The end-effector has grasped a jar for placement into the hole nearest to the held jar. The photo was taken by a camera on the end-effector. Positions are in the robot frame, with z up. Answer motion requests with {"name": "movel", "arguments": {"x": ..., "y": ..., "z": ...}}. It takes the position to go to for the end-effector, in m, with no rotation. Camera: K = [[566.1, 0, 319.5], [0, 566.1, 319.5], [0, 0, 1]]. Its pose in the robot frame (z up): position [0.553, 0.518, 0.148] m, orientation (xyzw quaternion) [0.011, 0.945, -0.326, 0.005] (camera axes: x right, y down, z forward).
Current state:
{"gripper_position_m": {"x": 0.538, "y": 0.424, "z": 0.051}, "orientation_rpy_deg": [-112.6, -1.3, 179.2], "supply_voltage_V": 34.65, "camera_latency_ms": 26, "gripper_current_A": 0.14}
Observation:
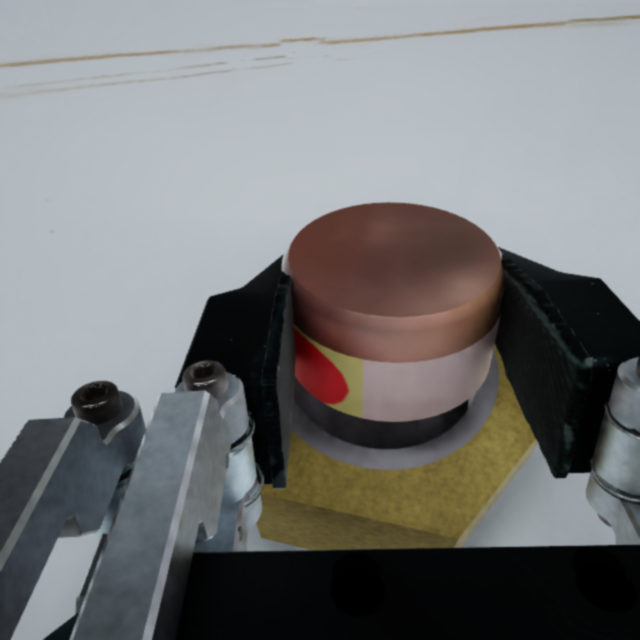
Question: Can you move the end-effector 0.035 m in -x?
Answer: {"name": "movel", "arguments": {"x": 0.503, "y": 0.424, "z": 0.051}}
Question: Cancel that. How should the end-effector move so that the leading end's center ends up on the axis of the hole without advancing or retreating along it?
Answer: {"name": "movel", "arguments": {"x": 0.539, "y": 0.422, "z": 0.051}}
